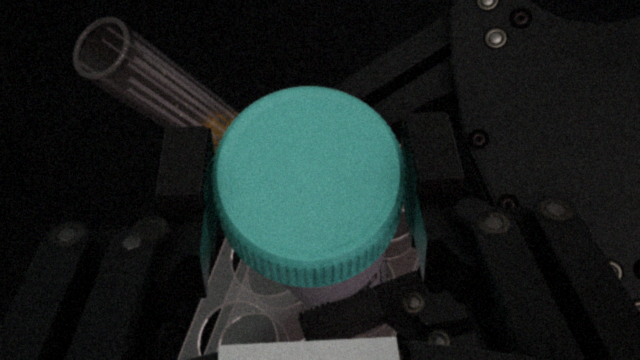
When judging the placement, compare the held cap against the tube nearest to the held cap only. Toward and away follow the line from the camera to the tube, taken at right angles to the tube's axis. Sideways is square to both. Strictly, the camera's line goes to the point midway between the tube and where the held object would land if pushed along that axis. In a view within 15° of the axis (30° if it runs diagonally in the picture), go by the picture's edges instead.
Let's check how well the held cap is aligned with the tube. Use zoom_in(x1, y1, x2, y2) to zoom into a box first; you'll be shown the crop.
zoom_in(100, 70, 390, 360)
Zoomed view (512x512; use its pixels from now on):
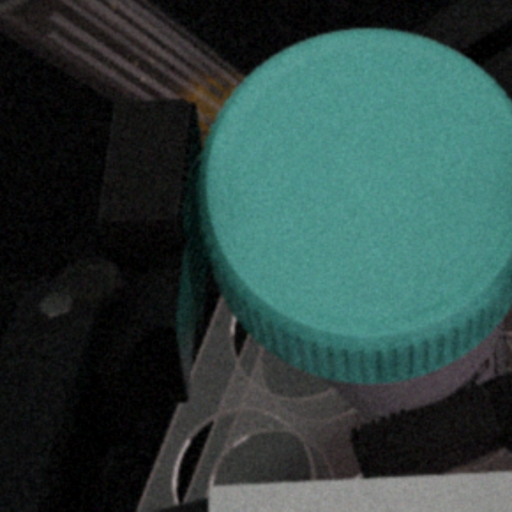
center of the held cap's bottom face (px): (370, 222)
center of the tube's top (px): (384, 266)
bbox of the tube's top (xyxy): [267, 155, 502, 385]
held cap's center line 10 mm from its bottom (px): (368, 191)
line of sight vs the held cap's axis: 18°
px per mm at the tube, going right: 8.5
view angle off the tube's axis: 15°
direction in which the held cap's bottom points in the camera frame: [0.00, 0.32, 0.95]
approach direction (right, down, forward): [0.09, 0.29, 0.95]
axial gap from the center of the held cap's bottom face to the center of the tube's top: 19 mm
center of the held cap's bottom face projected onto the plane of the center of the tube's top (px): (386, 266)
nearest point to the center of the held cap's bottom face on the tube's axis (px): (367, 223)
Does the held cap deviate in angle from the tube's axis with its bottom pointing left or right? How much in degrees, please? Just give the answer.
5° left
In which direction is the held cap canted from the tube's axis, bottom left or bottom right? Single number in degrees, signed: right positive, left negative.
-5
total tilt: 5°
